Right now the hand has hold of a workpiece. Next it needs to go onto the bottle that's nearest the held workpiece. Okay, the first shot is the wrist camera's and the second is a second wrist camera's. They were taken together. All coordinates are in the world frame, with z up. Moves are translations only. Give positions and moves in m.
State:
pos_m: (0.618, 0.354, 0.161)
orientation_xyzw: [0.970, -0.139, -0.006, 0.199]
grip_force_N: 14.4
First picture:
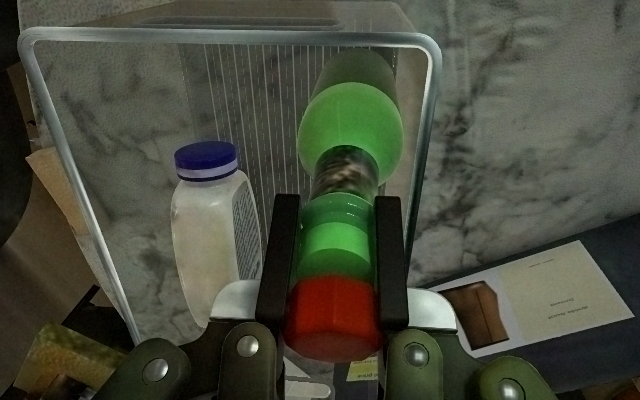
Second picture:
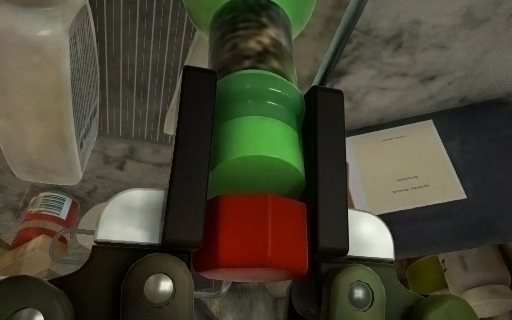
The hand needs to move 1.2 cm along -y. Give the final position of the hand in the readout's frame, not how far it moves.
(0.618, 0.342, 0.161)
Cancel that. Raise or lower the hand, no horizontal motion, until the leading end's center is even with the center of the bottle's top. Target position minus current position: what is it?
(0.000, 0.000, -0.004)
